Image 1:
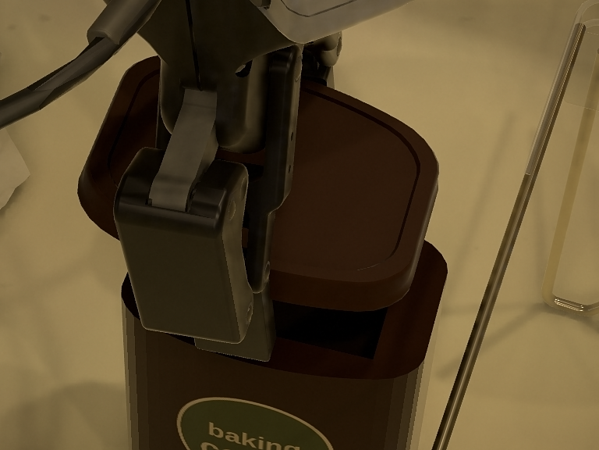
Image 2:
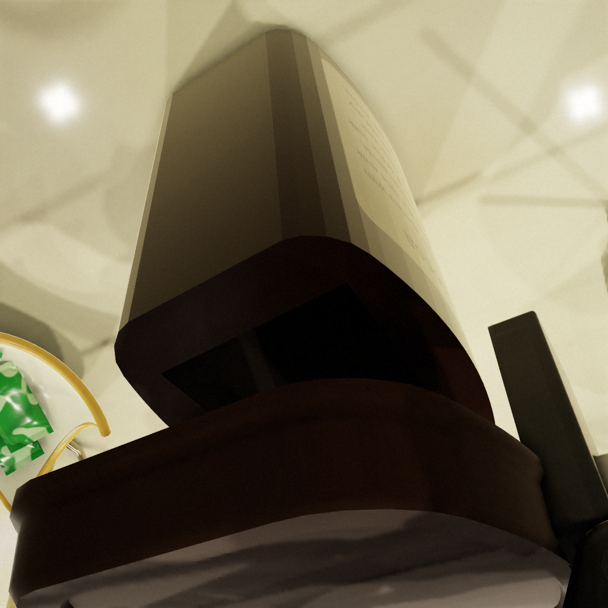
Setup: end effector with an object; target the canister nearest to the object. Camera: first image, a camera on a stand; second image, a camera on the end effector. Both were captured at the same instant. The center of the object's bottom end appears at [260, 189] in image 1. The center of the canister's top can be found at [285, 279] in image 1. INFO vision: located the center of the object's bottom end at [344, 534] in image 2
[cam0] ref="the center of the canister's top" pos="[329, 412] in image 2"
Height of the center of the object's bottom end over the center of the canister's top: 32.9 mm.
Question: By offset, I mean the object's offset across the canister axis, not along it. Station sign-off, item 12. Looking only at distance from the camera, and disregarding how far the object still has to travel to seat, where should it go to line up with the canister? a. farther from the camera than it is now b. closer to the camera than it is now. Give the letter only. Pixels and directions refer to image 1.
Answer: b

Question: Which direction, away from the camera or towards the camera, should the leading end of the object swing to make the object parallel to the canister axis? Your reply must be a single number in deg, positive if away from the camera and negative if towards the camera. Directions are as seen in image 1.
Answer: -5.3

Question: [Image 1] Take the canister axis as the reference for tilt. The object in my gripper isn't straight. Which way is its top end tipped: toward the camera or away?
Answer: Toward the camera.

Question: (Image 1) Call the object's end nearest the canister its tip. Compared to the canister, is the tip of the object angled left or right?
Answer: Left.

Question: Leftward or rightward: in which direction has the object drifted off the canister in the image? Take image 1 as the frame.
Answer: Leftward

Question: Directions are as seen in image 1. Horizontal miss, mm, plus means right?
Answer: -8.9 mm
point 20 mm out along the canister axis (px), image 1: [288, 236]
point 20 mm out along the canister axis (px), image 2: [340, 495]
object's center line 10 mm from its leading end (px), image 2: [352, 599]
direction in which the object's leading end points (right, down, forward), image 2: [-0.09, -0.78, 0.62]
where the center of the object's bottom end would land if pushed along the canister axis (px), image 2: [324, 381]
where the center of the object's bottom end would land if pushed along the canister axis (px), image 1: [257, 260]

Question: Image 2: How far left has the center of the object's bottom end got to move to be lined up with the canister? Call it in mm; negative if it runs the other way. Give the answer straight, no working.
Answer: -0.3

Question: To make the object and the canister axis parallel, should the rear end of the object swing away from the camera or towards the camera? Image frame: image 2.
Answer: towards

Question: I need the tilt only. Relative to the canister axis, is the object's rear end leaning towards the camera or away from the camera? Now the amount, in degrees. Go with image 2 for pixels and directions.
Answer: away, 8.3 deg
